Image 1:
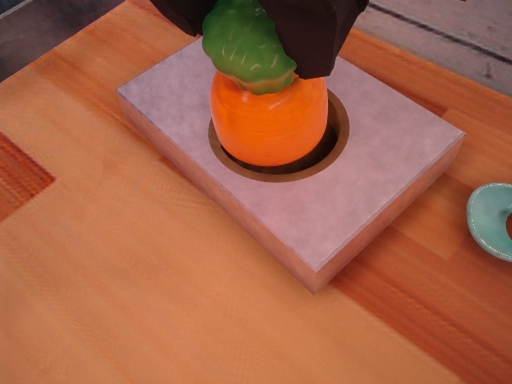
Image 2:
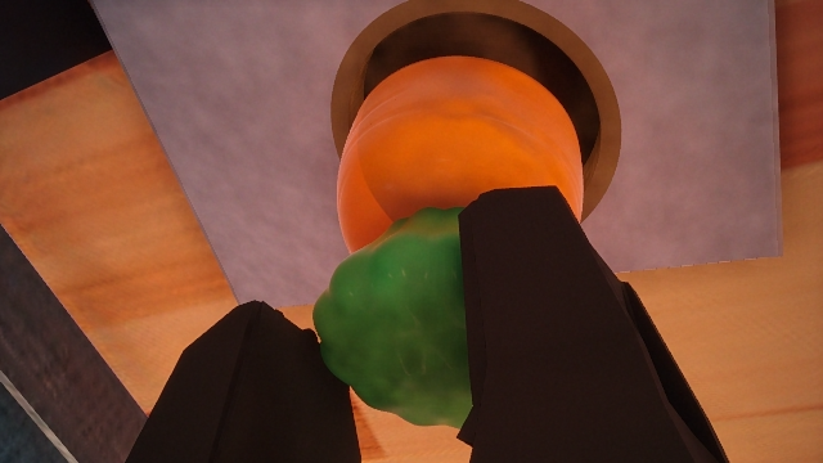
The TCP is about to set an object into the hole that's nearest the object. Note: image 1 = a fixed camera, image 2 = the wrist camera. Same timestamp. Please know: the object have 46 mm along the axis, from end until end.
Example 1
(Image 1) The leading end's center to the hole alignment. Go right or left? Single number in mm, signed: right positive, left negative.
2.3
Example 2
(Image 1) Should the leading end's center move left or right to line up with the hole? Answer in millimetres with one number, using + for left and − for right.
-2.3
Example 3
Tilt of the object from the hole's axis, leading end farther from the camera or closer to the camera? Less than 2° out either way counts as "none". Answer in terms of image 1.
Farther
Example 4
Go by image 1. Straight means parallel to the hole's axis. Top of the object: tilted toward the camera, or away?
Toward
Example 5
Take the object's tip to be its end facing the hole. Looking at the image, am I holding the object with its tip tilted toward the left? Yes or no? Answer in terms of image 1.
No
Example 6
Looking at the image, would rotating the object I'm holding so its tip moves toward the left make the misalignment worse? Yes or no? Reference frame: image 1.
No
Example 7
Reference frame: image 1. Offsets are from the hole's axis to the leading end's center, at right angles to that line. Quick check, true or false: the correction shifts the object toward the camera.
False
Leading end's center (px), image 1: (270, 119)
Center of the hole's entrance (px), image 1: (277, 124)
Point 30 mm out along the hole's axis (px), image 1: (274, 53)
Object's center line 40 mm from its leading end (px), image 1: (258, 26)
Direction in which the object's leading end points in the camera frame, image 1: [0.11, 0.47, 0.88]
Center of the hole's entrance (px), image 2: (467, 139)
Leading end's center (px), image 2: (461, 161)
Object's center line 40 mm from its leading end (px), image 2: (435, 339)
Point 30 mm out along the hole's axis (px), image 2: (434, 238)
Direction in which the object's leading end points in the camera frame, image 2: [0.13, -0.61, 0.78]
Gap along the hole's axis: 3.3 mm
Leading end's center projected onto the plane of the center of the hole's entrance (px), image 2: (464, 151)
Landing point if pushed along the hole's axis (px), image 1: (271, 126)
